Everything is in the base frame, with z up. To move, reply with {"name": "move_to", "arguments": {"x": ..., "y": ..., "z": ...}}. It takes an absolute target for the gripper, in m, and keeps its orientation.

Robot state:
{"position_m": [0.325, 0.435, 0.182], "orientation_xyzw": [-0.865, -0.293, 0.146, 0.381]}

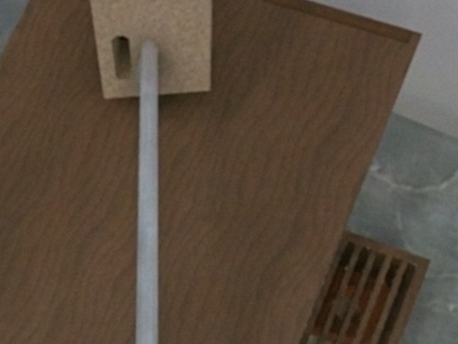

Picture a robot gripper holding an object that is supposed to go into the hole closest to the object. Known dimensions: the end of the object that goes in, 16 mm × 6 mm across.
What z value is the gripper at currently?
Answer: 0.182
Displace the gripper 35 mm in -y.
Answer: {"name": "move_to", "arguments": {"x": 0.325, "y": 0.400, "z": 0.182}}
